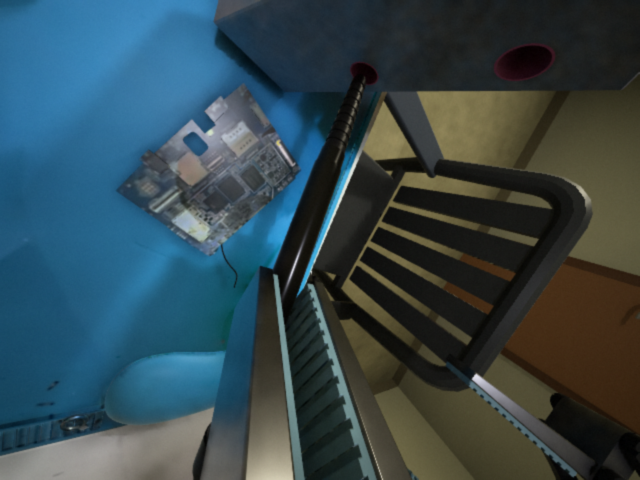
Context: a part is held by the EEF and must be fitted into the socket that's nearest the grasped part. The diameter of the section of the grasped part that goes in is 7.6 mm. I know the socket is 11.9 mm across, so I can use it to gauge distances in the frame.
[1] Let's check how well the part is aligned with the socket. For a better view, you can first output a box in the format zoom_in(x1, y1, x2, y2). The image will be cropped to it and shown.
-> zoom_in(310, 40, 410, 140)
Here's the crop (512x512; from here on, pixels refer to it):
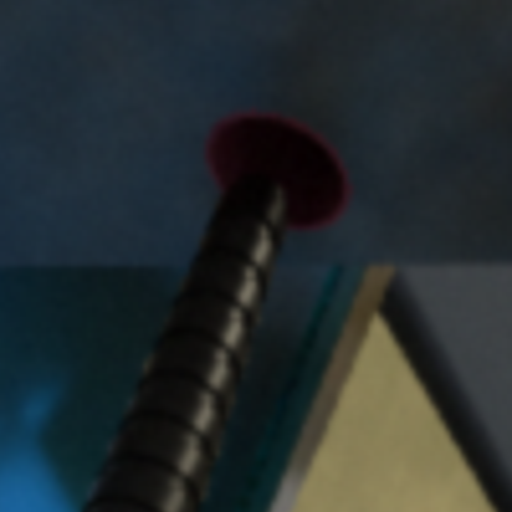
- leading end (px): (257, 201)
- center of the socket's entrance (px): (277, 174)
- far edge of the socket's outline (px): (260, 216)
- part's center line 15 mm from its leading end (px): (200, 355)
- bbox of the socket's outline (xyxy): [211, 116, 344, 225]
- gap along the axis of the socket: 1.2 mm
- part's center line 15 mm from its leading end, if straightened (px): (189, 380)
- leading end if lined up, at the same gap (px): (271, 190)
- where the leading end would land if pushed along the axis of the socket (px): (263, 186)
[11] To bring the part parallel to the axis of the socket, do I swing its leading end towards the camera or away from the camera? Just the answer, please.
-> towards
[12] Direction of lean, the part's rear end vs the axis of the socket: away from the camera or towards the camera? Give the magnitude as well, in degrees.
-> towards, 15.3°
